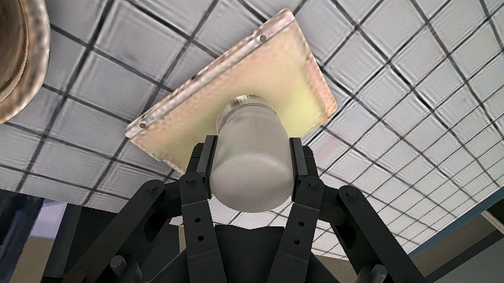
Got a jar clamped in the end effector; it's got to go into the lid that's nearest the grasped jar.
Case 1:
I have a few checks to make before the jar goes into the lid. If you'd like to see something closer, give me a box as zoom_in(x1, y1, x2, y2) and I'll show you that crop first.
zoom_in(160, 60, 320, 220)
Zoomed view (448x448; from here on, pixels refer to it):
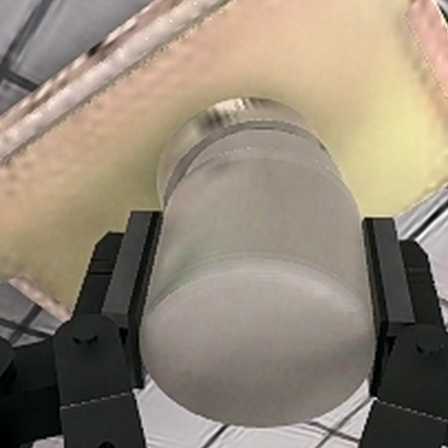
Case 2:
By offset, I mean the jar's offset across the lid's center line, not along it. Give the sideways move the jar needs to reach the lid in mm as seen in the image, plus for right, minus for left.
-2.6 mm
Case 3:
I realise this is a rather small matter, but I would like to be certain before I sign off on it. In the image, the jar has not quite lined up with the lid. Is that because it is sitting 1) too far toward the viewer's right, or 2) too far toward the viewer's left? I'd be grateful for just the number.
1
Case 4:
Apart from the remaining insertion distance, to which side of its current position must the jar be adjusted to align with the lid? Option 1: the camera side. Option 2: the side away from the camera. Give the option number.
2
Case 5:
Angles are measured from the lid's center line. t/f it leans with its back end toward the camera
true
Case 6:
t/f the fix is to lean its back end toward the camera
false
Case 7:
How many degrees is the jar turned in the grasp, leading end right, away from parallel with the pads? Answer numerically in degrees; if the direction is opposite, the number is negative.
0
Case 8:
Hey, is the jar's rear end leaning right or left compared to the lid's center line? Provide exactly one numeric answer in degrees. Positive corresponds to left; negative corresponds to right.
15
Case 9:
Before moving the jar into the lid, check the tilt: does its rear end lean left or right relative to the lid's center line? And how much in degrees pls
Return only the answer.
15 degrees left
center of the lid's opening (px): [251, 197]
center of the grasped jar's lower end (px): [263, 200]
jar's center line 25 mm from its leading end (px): [260, 264]
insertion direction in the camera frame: [-0.25, -0.60, 0.76]
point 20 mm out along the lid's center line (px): [271, 244]
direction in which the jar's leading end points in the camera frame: [0.03, -0.61, 0.79]
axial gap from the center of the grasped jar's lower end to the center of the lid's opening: 7.5 mm
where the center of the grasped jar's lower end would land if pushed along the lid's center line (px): [256, 184]
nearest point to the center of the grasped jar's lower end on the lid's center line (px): [258, 214]
